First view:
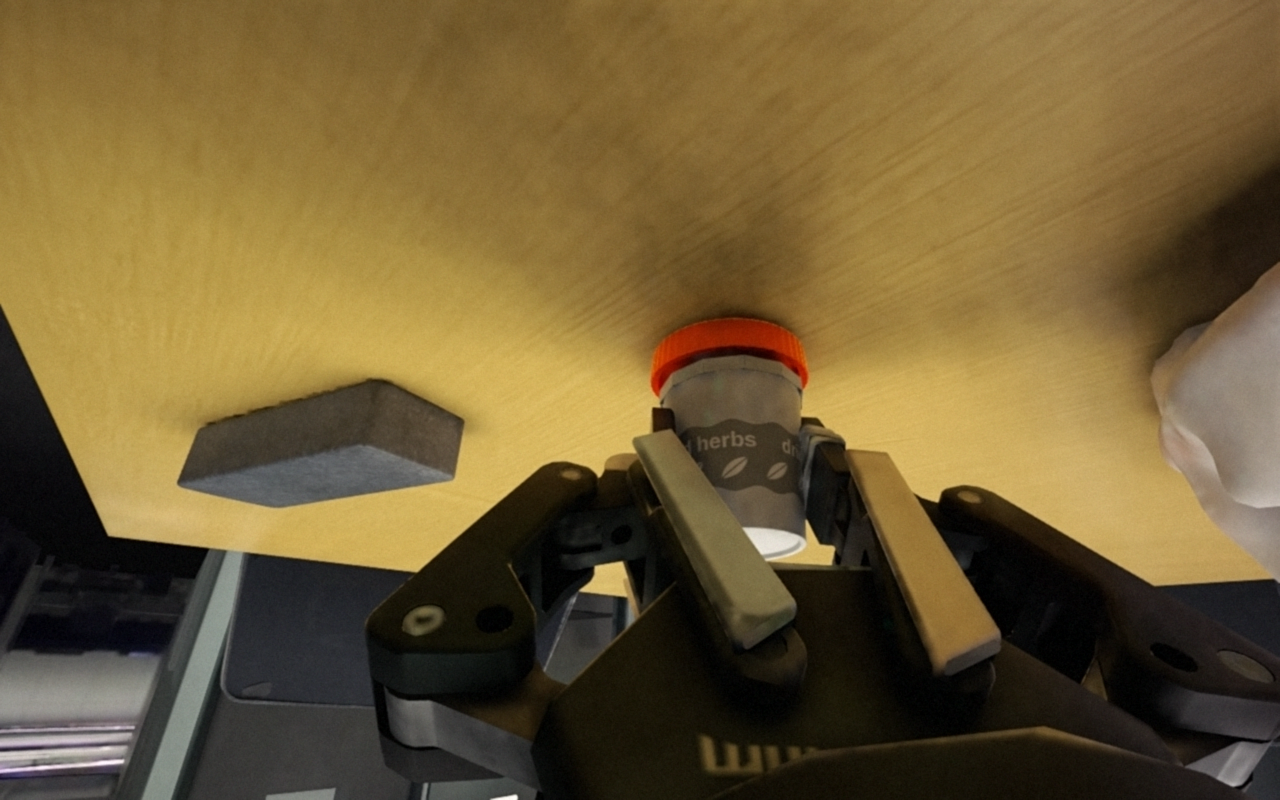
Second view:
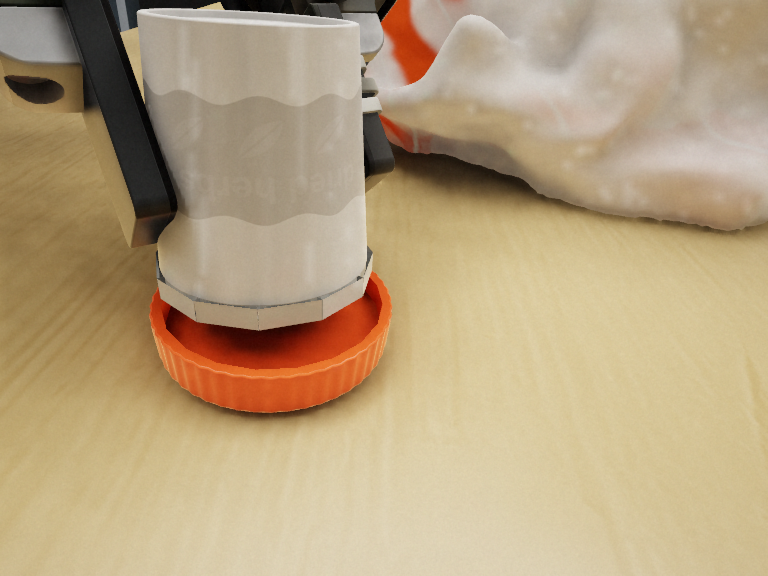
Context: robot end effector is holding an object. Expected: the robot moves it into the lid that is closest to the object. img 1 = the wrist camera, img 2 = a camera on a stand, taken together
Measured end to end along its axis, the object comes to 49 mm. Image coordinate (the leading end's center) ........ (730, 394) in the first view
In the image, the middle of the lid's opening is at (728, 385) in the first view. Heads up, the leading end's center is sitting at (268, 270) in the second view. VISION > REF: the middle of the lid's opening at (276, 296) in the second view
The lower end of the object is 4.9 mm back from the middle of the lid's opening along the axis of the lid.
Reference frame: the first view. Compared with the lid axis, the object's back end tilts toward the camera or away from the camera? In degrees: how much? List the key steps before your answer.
Leading end at (730, 394)
30 mm back along its center line: (735, 481)
If it were straight, that would be at (733, 483)
The difference has a component of 2.0 px toward the camera
At about 0.99 px/mm, that's 2.0 / 0.99 = 2.0 mm
Its back end leans asin(2.0 / 30) = 4° that way, so its leading end points away from the camera
=> 4 degrees toward
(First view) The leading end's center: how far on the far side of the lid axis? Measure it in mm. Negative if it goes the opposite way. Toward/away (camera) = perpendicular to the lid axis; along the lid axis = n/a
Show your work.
The first view: leading end at (730, 394), lid at (728, 385)
The second view: leading end at (268, 270), lid at (276, 296)
Let g be the gap along the axis, d the offset away from the first view's camera, and s the offset to the right in the first view
s ≈ 0.5 mm
In the first view it looks 2.9 mm out along the axis: 0.89 g + 0.45 d = 2.9
In the second view it looks 5.7 mm out along the axis: 0.82 g - 0.46 d + 0.34 s = 5.7
Solving: g = 4.9 mm, d = -3.3 mm
=> -3.3
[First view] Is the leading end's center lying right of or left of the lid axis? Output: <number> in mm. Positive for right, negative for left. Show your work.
Leading end at (730, 394), lid at (728, 385)
Gap along the axis ≈ 4.9 mm
Pushed straight in, it lands at (729, 380)
Its miss has a component of 1.6 px right
Scale that way ≈ 3.07 px/mm
Offset = 1.6 / 3.07 = 0.5 mm
=> 0.5
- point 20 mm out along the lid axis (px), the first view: (730, 441)
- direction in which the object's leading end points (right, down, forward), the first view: [0.02, -0.87, 0.49]
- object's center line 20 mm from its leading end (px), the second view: (263, 182)
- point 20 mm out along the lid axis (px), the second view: (274, 214)
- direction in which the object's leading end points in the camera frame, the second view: [-0.06, 0.86, 0.50]
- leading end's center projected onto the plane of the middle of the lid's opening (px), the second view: (269, 289)
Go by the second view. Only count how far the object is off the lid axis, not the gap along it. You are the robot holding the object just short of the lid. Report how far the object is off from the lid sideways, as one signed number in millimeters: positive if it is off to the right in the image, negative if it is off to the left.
-1.6 mm
